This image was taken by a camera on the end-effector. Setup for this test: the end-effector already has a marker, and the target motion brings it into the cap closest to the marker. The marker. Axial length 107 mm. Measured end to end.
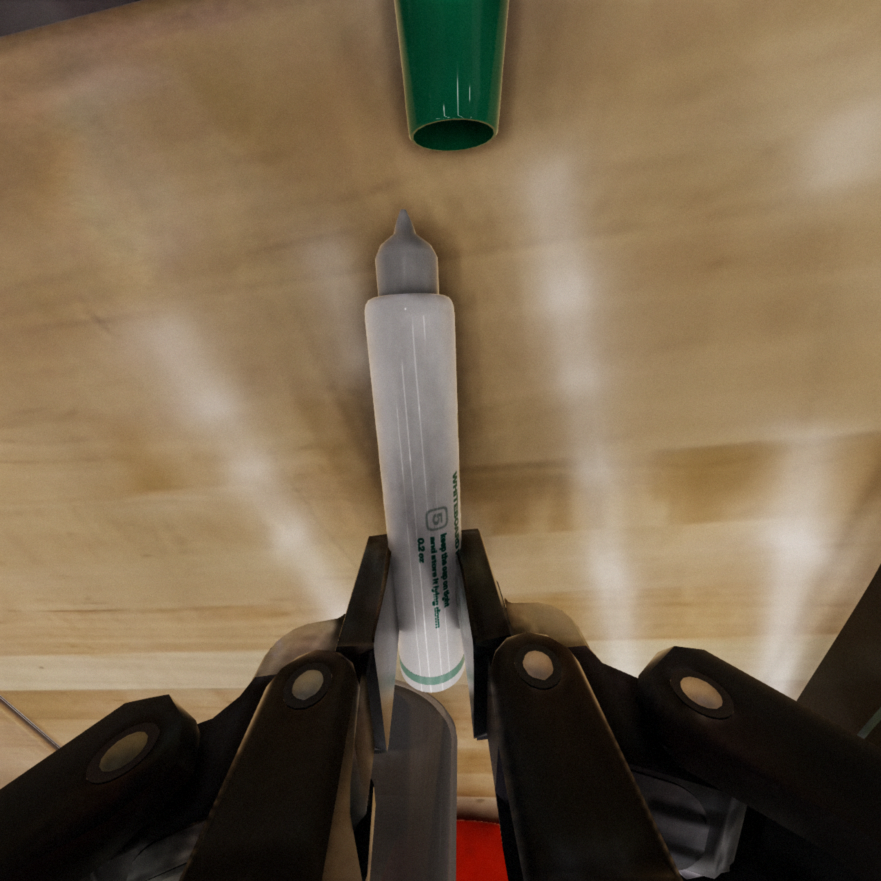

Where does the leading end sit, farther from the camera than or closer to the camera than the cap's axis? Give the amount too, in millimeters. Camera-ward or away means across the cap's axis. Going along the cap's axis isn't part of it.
0.6 mm closer
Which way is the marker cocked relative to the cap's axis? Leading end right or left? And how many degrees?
0.4° left
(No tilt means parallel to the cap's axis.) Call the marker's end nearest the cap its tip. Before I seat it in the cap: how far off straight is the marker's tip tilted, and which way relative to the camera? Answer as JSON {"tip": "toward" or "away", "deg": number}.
{"tip": "away", "deg": 9.2}
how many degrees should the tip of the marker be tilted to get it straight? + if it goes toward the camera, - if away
+9.2°
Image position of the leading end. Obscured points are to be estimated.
[403, 210]
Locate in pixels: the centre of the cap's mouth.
[453, 136]
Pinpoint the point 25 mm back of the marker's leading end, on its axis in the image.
[412, 351]
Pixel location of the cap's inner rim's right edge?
[493, 135]
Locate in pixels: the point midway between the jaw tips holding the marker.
[427, 561]
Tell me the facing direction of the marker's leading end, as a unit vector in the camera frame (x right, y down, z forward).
[-0.04, -0.96, -0.28]
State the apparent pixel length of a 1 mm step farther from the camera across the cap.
2.2
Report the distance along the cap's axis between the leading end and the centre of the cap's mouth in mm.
10.3 mm
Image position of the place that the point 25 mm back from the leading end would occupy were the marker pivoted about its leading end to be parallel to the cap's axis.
[412, 349]
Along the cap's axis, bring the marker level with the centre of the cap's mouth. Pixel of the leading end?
[398, 137]
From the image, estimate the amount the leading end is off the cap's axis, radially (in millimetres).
9.4
